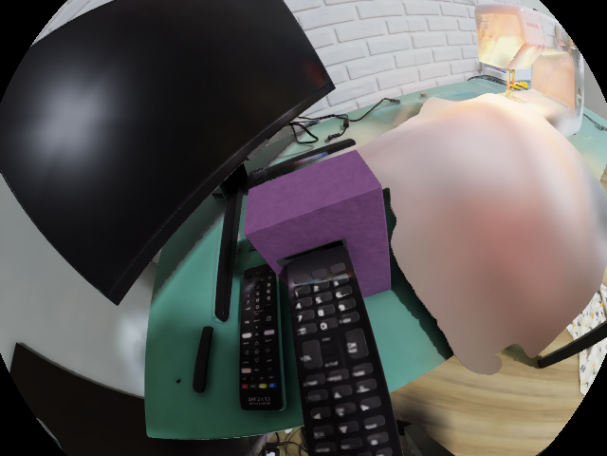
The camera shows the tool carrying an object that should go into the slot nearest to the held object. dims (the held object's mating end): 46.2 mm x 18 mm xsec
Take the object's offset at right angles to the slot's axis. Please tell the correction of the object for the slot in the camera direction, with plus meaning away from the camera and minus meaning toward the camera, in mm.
-2.3 mm
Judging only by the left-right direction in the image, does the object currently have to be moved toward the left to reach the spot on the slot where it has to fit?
Yes
